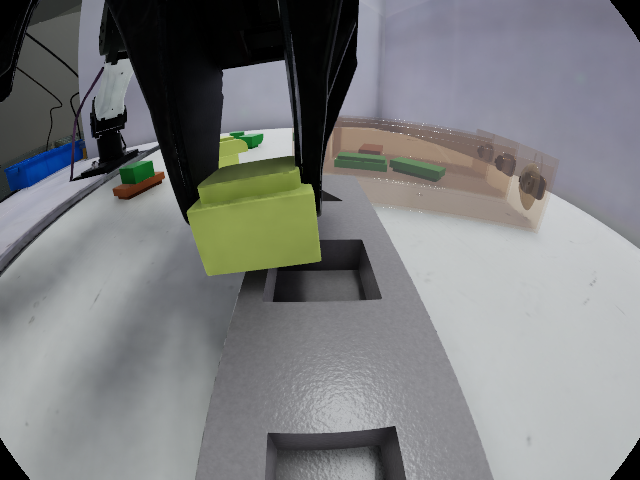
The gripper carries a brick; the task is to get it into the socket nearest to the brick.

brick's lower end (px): (266, 242)
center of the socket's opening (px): (320, 265)
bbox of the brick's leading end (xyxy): [206, 216, 321, 276]
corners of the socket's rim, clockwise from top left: (274, 240), (362, 239), (382, 299), (261, 301)
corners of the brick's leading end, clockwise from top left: (228, 228), (311, 216), (321, 261), (206, 276)
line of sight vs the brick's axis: 64°
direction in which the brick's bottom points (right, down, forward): [0.09, 0.88, 0.46]
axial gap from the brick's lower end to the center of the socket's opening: 7.0 mm
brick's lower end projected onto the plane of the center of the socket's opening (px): (268, 260)
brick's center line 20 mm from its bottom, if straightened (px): (260, 181)

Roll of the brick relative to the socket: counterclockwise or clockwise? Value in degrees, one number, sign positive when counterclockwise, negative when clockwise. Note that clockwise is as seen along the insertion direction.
4

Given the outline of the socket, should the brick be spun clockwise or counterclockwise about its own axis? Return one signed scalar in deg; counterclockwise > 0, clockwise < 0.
-4

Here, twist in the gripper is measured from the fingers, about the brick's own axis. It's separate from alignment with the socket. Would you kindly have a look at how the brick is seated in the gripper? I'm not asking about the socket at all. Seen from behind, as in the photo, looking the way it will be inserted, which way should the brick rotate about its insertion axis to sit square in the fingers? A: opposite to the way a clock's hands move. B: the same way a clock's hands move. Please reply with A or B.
B

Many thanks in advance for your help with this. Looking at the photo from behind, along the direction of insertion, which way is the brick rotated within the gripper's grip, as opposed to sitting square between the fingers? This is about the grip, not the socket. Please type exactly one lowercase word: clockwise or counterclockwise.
counterclockwise

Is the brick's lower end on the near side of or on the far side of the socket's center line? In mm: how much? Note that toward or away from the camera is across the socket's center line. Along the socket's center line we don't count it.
far side, 4.5 mm

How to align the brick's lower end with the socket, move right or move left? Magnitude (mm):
right, 16.8 mm

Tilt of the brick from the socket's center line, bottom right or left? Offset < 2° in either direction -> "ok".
right

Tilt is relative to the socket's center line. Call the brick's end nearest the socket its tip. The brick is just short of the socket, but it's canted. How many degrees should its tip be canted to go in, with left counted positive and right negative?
+6°

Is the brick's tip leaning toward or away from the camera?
It's leaning toward the camera.

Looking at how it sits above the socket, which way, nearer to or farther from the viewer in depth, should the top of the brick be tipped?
Toward the viewer
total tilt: 7°
